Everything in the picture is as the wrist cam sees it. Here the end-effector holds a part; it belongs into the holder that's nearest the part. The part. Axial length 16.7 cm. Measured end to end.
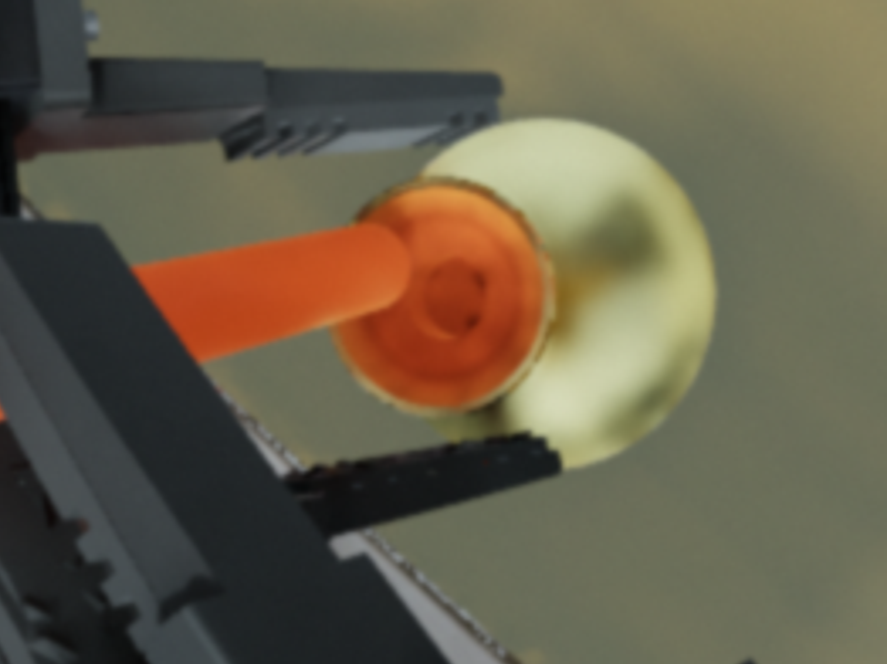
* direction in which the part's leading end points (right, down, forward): [0.45, -0.02, 0.89]
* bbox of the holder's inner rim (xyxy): [337, 192, 538, 402]
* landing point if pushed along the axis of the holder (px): (414, 267)
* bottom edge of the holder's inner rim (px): (434, 402)
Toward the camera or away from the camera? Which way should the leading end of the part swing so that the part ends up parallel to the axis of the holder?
away
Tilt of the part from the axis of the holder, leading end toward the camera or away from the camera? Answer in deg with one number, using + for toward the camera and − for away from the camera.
+6
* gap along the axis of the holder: 18 mm
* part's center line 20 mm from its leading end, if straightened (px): (319, 263)
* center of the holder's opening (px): (435, 297)
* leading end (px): (373, 265)
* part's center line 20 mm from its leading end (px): (304, 282)
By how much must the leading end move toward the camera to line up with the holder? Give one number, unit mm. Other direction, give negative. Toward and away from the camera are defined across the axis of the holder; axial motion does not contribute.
+3
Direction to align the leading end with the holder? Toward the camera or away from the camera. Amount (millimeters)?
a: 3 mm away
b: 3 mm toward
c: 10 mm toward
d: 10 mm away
b
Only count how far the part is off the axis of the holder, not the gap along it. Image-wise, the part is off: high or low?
High
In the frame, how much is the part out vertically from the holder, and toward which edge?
4 mm, toward the top edge
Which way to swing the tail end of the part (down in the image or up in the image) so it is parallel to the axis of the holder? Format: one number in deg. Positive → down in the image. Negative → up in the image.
-7
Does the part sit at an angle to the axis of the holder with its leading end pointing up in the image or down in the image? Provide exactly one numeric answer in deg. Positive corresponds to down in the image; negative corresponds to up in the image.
-7
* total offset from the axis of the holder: 5 mm
